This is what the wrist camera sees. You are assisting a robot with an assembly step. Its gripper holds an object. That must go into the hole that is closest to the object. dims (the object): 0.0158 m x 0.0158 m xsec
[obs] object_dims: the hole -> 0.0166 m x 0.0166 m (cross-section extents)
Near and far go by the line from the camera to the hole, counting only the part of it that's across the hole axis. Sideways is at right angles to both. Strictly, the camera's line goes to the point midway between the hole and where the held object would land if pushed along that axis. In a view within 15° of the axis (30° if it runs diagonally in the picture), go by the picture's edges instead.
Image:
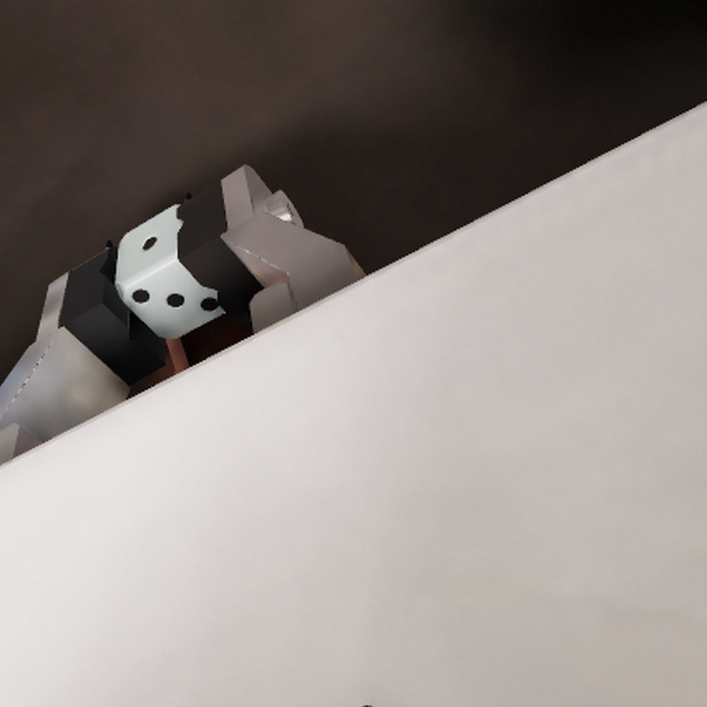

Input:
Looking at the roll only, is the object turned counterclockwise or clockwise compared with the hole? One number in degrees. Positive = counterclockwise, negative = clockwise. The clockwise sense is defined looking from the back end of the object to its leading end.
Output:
-9
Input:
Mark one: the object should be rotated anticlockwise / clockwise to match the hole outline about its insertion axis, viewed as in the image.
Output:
anticlockwise
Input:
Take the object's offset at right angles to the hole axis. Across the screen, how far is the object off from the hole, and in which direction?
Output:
2.6 mm to the right
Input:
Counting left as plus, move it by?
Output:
2.6 mm
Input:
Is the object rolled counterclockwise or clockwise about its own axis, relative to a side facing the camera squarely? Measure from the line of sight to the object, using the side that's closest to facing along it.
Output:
Clockwise
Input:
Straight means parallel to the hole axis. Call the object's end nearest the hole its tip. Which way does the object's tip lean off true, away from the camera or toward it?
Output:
Toward
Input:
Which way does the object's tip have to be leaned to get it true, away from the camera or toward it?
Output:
Away
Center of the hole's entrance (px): x=203, y=321
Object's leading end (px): x=200, y=297
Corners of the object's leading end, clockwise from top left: x=166, y=287, x=232, y=250, x=239, y=309, x=165, y=348
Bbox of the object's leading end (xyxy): [165, 250, 239, 348]
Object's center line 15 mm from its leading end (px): x=151, y=245
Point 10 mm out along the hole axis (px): x=180, y=296
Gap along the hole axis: 5.8 mm
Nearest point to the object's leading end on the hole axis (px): x=190, y=307
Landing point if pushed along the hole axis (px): x=213, y=311
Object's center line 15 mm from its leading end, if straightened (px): x=162, y=256
